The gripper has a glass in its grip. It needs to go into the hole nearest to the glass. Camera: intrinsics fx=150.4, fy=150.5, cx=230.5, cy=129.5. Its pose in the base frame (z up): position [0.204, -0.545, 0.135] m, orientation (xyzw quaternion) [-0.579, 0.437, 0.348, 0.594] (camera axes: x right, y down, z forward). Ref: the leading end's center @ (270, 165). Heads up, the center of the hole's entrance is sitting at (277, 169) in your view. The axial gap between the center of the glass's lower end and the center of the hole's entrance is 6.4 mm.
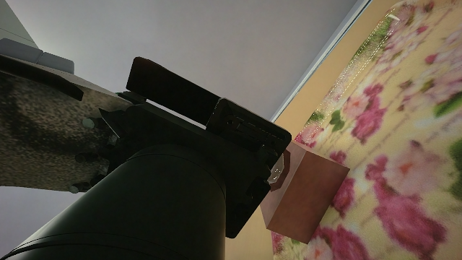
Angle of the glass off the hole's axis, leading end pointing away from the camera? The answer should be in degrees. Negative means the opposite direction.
+16
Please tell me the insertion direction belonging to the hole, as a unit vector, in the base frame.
[0.00, 0.00, -1.00]
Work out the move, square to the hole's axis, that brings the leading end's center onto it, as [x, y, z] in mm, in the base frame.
[-0.5, -8.0, 0.0]
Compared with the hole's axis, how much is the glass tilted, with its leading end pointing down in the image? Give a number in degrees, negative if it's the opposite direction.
-1
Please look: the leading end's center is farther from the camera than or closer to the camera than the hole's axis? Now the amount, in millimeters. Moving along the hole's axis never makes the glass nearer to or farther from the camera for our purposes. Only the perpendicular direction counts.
Unclear from this view: probably between 2.0 mm farther and 15.0 mm farther. A closer look or another angle would help.
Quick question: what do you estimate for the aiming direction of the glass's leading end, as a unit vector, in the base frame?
[0.02, 0.28, -0.96]
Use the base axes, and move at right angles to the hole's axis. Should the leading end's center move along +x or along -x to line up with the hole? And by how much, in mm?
-x, 0.5 mm
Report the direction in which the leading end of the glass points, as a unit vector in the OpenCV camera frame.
[0.87, 0.38, 0.33]
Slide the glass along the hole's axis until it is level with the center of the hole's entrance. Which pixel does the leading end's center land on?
(275, 167)
